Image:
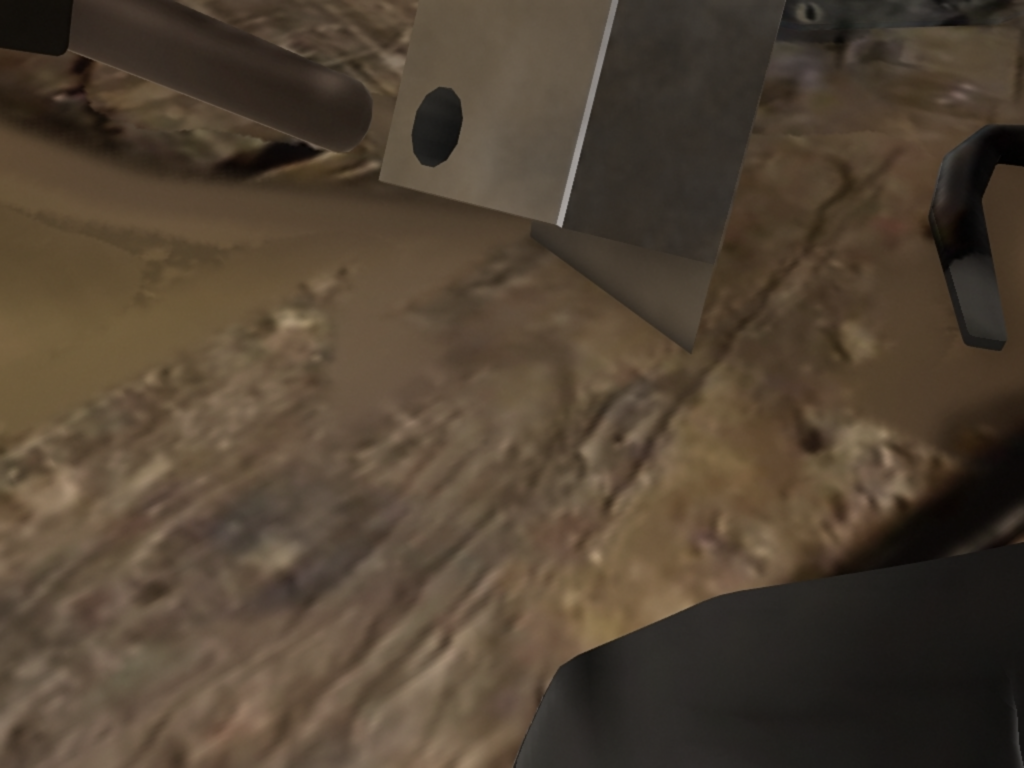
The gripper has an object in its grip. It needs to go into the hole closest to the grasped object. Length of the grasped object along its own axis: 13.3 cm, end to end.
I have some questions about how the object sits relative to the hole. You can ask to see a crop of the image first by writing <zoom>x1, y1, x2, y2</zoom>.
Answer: <zoom>90, 0, 600, 510</zoom>
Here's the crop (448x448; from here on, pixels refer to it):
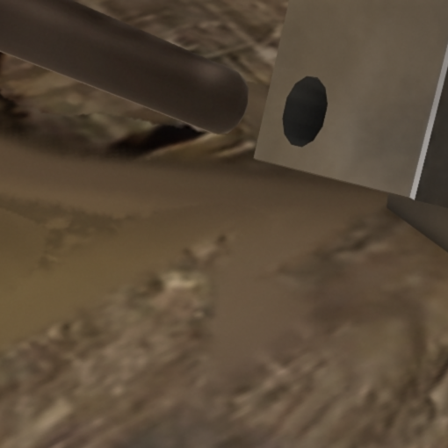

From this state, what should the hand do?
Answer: Tilt the object's rear end 4 degrees down in the image and 9 degrees closer to the camera, pivoting on its leading end. Shift the object 2.8 mm up in the image and 1.6 mm farther from the camera. Then slide it straight in.
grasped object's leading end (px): (241, 108)
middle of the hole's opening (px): (304, 111)
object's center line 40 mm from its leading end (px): (32, 28)
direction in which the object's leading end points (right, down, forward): [0.78, 0.20, 0.59]

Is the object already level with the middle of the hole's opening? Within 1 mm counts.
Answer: no
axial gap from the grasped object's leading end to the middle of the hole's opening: 15.7 mm
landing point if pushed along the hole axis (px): (305, 126)
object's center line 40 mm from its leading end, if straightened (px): (41, 51)
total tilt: 10 degrees
